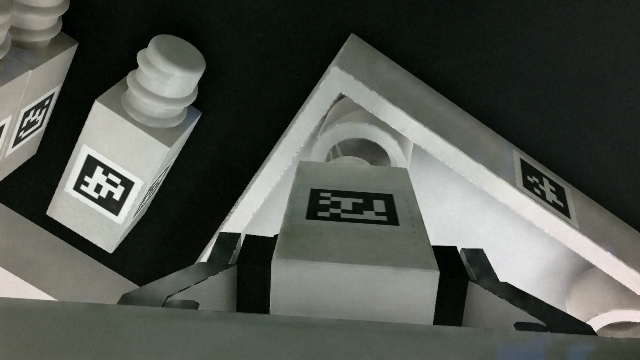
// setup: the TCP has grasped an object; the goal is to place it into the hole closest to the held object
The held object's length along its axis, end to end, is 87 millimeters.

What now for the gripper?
Tilt the object's tail end 6.1° to the left and 15.3° further from the camera, pivoting on its leading end. Shift the object 2.0 mm to the right and 3.6 mm nearer to the camera. Then slide it straight in.
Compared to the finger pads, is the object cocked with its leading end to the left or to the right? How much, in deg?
1.1° right
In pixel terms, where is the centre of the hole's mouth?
[359, 170]
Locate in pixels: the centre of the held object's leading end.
[348, 185]
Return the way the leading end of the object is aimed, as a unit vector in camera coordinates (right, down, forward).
[0.04, -0.31, 0.95]
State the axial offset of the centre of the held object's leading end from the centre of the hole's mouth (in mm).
4.8
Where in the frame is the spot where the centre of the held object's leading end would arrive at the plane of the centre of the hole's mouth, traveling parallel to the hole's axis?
[351, 177]
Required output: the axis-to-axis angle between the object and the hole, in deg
16.4
